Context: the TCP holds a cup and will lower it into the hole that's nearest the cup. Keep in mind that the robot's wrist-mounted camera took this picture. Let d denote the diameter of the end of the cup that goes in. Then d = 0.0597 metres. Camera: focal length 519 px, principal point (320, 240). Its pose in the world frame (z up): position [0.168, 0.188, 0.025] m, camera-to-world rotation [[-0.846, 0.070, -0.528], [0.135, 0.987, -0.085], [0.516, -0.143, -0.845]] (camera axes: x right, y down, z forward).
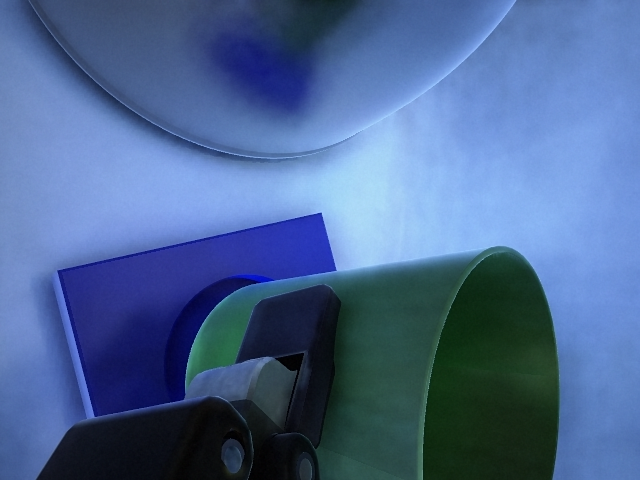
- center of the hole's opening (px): (249, 358)
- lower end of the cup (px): (255, 369)
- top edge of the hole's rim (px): (263, 275)
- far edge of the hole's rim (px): (320, 368)
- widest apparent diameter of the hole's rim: 174 px
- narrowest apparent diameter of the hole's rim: 155 px
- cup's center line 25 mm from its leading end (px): (312, 380)
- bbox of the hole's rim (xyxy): [163, 274, 321, 447]
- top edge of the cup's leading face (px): (270, 285)
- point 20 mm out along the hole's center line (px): (273, 361)
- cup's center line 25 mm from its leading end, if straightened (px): (291, 375)
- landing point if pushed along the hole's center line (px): (236, 366)
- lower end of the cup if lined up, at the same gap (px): (269, 360)

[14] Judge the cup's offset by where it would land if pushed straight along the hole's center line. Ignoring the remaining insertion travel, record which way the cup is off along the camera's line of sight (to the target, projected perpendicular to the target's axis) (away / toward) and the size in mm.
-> Toward, 4.5 mm

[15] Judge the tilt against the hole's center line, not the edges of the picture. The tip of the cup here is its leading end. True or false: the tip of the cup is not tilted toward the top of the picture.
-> False

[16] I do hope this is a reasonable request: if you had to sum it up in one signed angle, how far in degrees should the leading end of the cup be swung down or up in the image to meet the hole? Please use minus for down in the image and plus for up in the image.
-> -2°

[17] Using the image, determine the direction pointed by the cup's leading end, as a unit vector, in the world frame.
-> [0.29, -0.13, -0.95]

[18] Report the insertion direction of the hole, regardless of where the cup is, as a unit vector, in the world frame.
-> [0.00, 0.00, -1.00]

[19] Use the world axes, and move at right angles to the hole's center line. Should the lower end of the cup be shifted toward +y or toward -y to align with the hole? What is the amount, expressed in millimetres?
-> 1.8 mm -y

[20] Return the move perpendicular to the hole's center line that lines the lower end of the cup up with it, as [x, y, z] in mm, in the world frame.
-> [-5.3, -1.8, 0.0]

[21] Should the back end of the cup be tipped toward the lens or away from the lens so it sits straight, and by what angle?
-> Toward the lens, 19°
